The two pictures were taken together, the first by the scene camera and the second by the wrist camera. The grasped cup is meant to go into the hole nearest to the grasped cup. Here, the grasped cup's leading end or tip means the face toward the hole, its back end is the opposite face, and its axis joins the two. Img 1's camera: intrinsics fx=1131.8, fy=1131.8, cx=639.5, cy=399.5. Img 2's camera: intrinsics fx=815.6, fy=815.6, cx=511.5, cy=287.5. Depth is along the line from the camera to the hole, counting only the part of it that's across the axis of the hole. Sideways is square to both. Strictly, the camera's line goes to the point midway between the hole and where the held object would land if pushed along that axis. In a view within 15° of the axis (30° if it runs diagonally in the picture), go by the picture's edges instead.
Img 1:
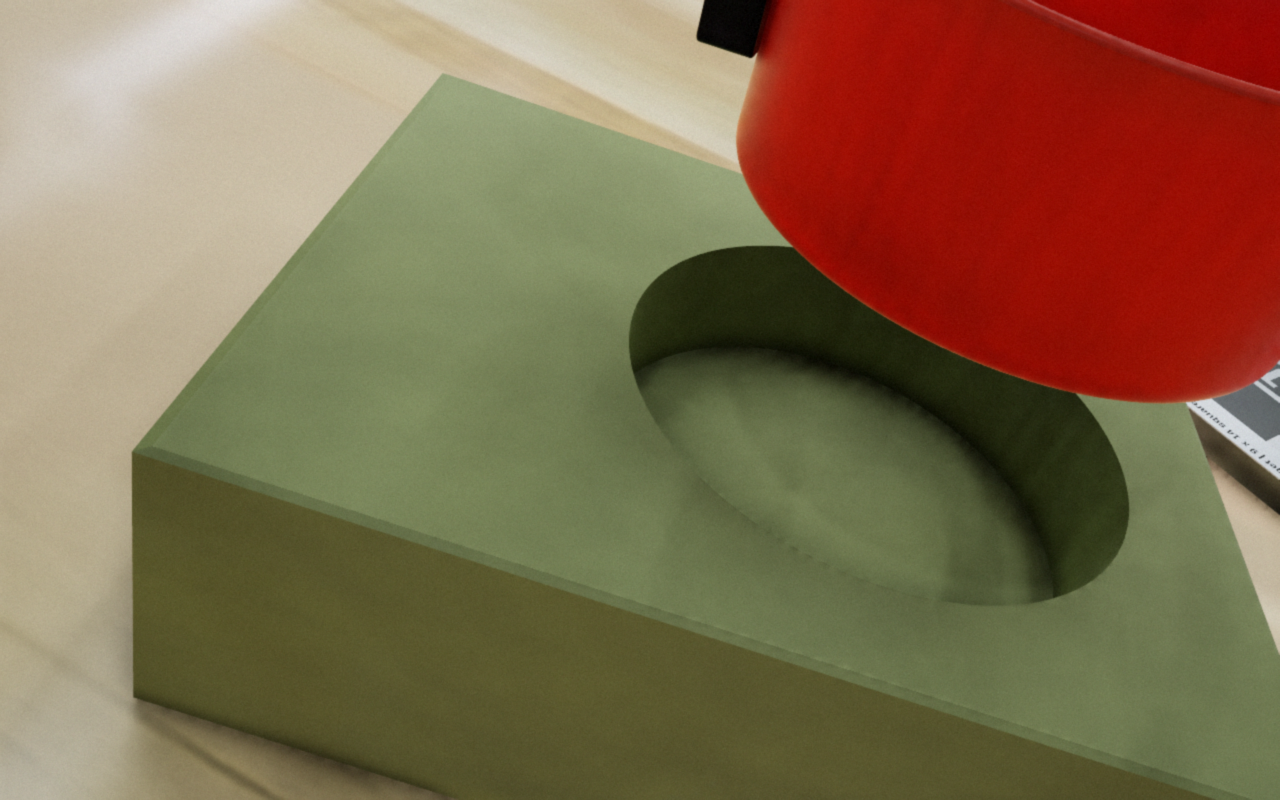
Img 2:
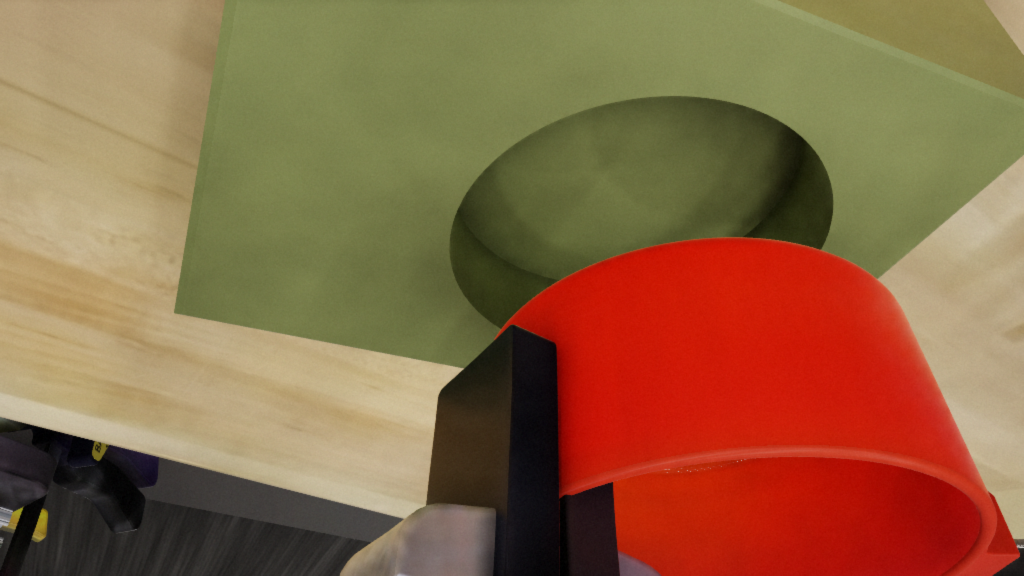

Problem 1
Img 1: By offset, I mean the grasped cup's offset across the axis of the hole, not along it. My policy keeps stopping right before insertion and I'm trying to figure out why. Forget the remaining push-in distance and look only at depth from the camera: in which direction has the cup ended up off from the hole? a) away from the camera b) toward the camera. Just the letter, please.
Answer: a

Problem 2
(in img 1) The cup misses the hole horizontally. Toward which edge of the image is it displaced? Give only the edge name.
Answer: right

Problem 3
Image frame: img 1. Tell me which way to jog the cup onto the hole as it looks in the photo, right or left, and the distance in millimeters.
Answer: Left, 2.7 millimeters

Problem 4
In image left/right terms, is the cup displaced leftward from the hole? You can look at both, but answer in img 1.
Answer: No
